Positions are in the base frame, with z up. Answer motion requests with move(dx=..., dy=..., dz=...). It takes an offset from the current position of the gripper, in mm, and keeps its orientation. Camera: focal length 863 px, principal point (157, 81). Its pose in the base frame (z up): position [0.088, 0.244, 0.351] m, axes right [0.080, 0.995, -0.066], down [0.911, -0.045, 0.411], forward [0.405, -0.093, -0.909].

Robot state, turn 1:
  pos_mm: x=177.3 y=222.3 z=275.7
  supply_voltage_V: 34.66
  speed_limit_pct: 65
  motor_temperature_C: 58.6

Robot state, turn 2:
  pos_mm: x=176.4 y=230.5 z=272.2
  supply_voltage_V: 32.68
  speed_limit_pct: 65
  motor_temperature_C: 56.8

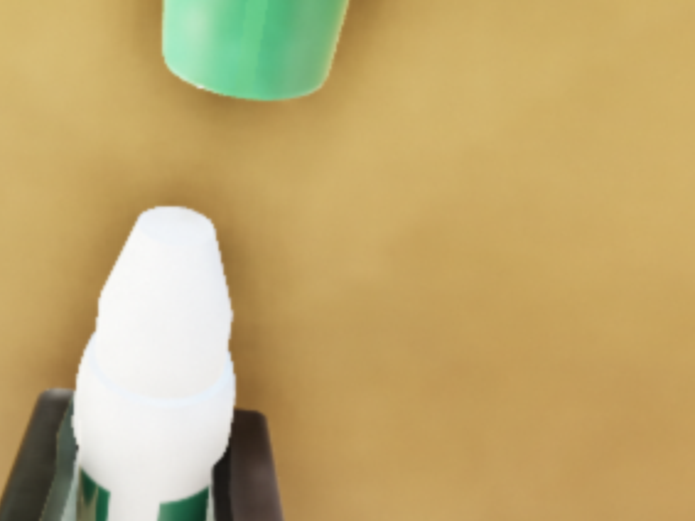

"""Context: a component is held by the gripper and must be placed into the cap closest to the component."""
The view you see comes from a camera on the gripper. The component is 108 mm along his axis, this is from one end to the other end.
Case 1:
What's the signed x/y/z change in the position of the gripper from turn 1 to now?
x=-0.9 y=8.2 z=-3.5

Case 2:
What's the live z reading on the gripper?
272.2 mm

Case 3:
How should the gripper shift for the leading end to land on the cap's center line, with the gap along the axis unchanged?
move(dx=0.8, dy=4.7, dz=-2.3)

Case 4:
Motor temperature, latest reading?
56.8 C
